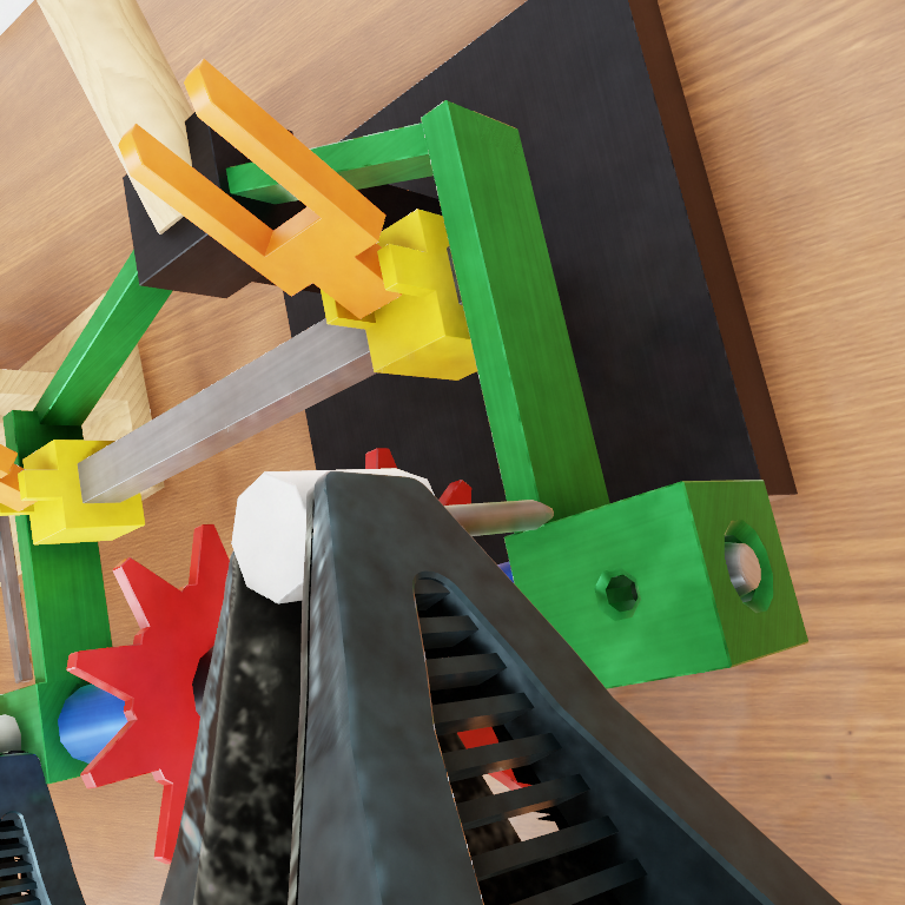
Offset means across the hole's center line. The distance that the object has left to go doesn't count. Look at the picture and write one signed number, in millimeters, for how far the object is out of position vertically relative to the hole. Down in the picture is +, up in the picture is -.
-13.6 mm
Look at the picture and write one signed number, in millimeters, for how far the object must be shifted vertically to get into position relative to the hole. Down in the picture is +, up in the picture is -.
+13.6 mm
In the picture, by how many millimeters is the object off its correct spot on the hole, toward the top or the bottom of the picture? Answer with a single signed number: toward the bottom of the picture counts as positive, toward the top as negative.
-13.6 mm
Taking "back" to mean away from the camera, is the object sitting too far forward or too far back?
too far back
